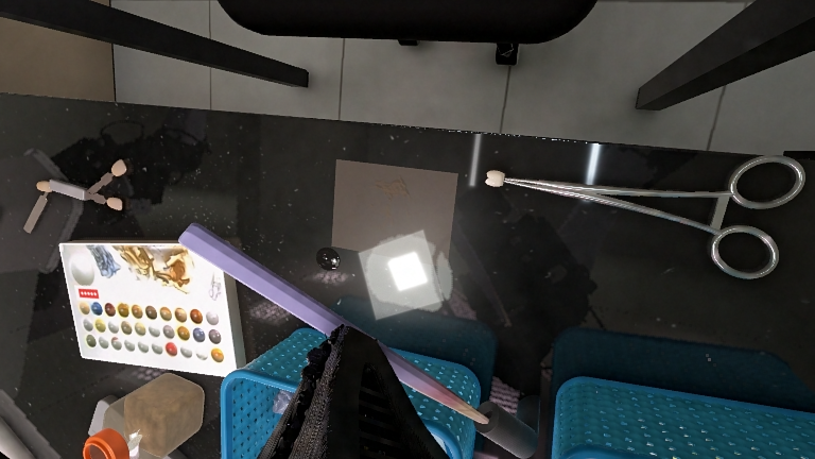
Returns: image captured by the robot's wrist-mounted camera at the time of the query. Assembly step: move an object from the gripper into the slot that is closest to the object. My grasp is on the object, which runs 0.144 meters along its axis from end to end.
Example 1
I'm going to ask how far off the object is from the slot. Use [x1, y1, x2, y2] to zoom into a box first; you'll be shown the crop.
[430, 349, 540, 459]
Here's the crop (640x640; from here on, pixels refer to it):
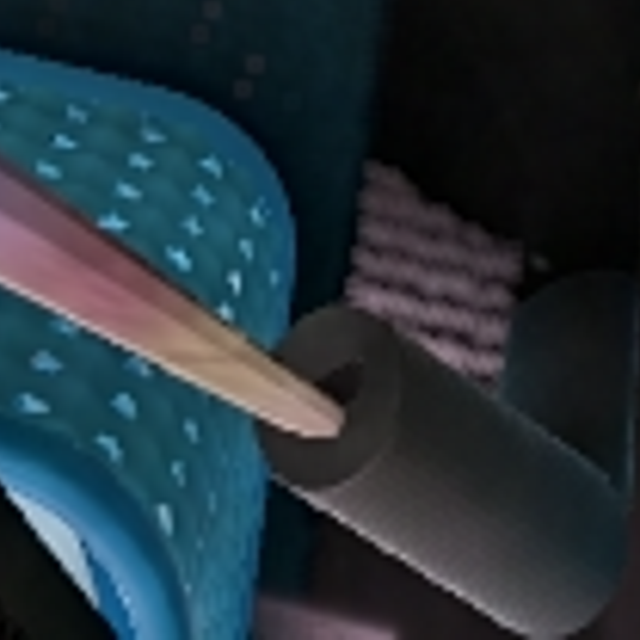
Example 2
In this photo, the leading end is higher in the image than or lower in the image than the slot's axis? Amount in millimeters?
Lower, 1.9 mm
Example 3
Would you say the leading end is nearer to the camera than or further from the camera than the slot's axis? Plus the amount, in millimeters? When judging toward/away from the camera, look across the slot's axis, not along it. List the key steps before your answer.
Leading end at (332, 430), slot at (326, 395)
Gap along the axis ≈ 1.6 mm
Pushed straight in, it lands at (345, 438)
Its miss has a component of 37.1 px nearer to the camera
Scale that way ≈ 10.29 px/mm
Offset = 37.1 / 10.29 = 3.6 mm
=> Nearer, 3.6 mm
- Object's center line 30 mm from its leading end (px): (66, 263)
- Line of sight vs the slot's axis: 43 deg
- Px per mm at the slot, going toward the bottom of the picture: 13.5
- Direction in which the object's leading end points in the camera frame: [0.70, 0.58, 0.42]
